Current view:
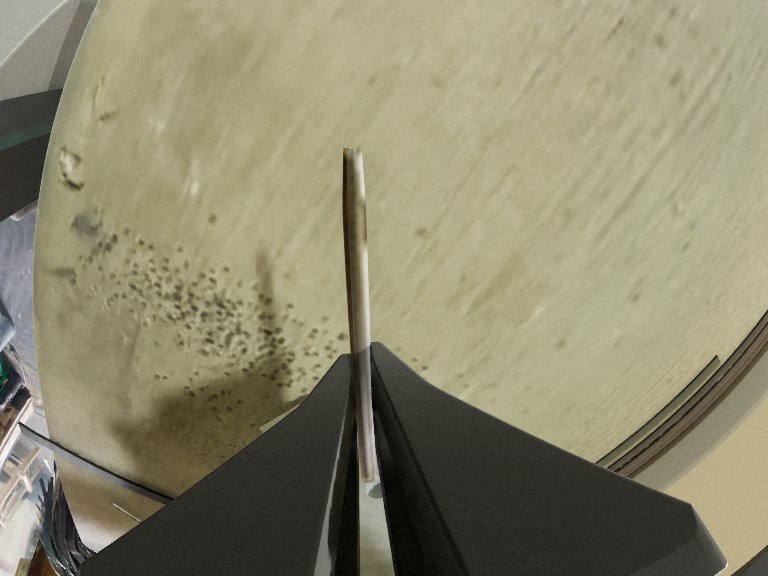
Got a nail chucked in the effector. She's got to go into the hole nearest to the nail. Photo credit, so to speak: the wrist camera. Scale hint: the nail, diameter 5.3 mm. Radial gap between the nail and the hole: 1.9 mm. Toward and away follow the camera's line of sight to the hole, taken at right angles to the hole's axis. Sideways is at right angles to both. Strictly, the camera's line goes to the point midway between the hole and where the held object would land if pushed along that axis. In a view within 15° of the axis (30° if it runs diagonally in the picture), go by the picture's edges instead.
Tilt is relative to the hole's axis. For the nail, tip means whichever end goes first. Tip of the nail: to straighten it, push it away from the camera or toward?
Away
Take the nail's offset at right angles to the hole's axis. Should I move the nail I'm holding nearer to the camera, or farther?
I should move it farther.
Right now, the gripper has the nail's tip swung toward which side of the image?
Left
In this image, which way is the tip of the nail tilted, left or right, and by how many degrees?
Left, 15 degrees
